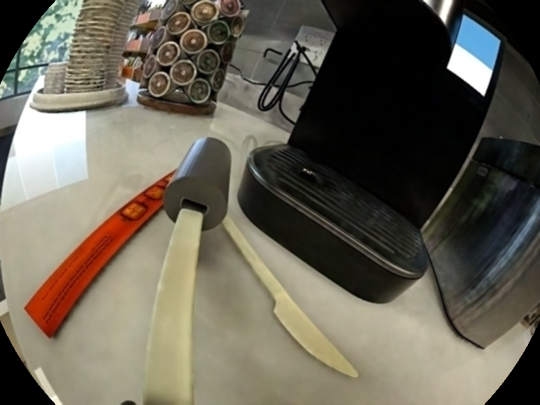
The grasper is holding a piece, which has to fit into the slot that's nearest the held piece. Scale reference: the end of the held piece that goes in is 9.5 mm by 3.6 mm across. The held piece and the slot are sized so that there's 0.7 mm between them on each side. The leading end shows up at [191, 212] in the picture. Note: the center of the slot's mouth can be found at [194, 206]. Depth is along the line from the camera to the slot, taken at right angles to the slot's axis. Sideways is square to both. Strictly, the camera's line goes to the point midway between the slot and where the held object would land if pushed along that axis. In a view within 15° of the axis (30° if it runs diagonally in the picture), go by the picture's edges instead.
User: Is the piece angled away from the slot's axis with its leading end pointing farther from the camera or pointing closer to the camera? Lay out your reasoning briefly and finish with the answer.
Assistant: Leading end at [191, 212]
50 mm back along its center line: [170, 338]
If it were straight, that would be at [166, 343]
The difference has a component of 4.8 px closer to the camera
At about 1.02 px/mm, that's 4.8 / 1.02 = 4.7 mm
Its rear end leans asin(4.7 / 50) = 5° that way, so its leading end points farther from the camera
Answer: farther
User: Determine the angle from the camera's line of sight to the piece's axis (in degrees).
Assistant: 34
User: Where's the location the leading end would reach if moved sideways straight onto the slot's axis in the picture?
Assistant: [192, 212]
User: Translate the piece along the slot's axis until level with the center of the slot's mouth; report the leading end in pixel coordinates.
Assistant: [193, 206]
